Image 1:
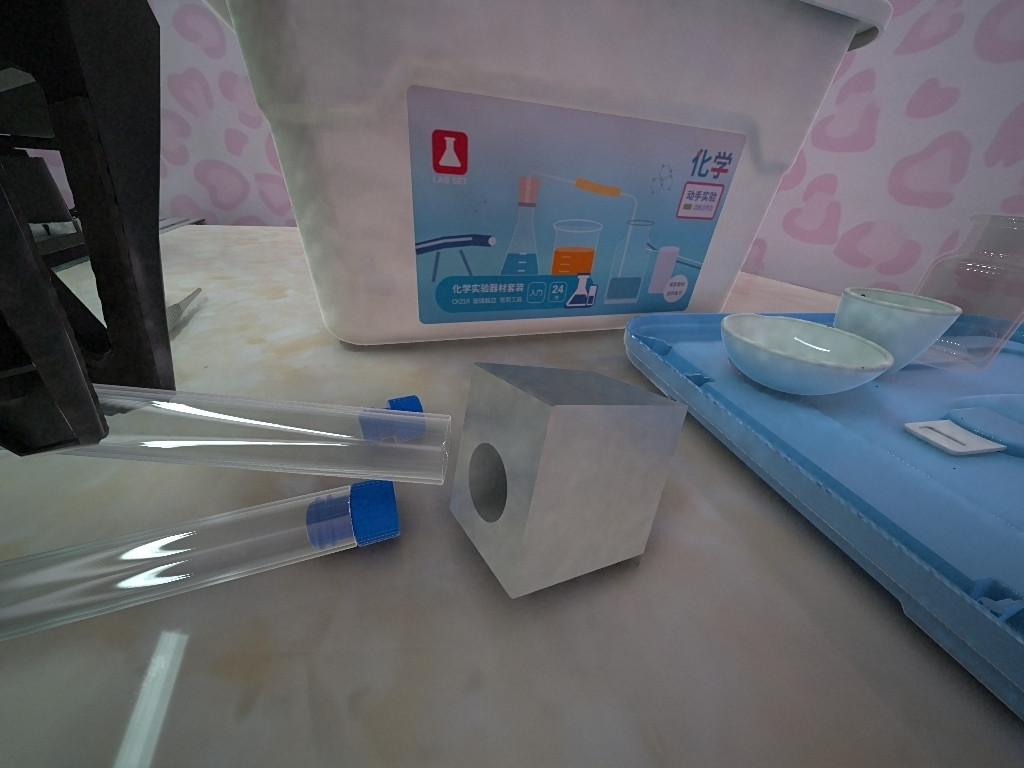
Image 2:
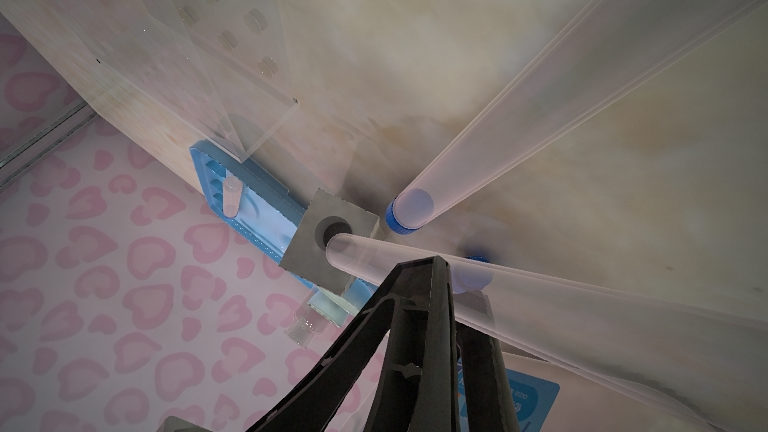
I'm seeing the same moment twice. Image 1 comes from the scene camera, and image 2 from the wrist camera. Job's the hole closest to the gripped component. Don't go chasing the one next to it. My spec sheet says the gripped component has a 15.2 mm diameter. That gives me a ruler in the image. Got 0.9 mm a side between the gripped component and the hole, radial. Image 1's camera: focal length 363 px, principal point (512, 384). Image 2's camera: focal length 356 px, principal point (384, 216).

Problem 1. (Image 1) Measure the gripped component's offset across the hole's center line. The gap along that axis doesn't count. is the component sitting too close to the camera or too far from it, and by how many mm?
too far from the camera, 4.4 mm

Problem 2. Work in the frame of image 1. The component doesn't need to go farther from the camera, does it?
No, it doesn't.

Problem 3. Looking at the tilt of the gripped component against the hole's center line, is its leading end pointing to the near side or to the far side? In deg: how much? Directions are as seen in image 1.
27° to the near side

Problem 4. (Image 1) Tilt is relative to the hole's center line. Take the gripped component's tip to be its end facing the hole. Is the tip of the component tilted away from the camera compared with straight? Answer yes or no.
no
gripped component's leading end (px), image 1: (446, 449)
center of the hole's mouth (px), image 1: (486, 481)
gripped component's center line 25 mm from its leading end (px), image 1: (330, 439)
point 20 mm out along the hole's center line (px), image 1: (393, 493)
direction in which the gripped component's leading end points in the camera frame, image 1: [0.99, 0.10, 0.09]
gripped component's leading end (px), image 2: (342, 250)
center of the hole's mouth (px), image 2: (333, 234)
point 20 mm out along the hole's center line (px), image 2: (327, 230)
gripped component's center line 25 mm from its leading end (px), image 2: (367, 258)
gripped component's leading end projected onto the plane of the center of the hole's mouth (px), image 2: (344, 251)
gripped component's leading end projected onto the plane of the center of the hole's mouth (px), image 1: (474, 447)
